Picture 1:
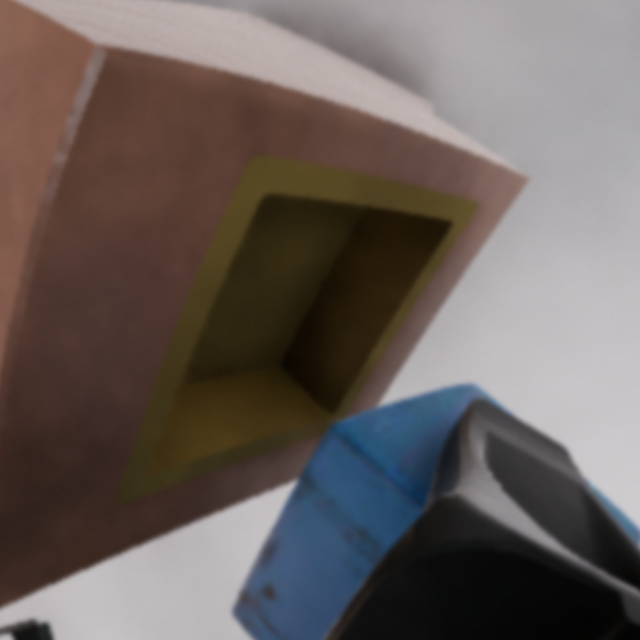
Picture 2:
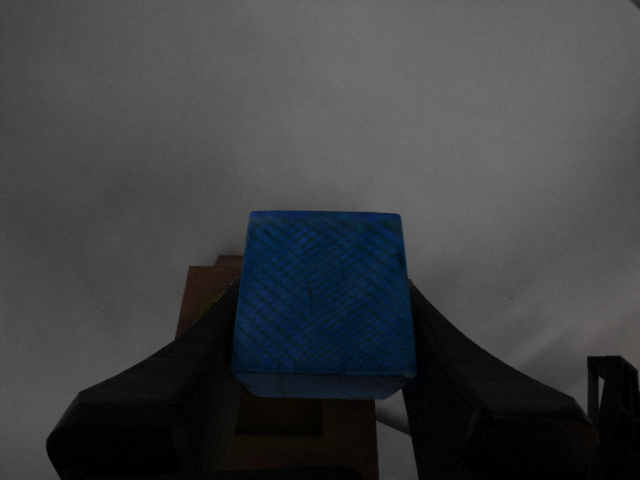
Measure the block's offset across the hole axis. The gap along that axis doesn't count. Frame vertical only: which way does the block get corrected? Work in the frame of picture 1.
Toward the top

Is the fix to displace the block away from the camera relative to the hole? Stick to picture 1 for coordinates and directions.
No

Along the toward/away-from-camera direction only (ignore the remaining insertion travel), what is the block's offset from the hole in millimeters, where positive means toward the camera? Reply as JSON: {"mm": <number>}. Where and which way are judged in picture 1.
{"mm": -21.8}

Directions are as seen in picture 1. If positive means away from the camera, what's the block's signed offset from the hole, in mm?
+21.8 mm
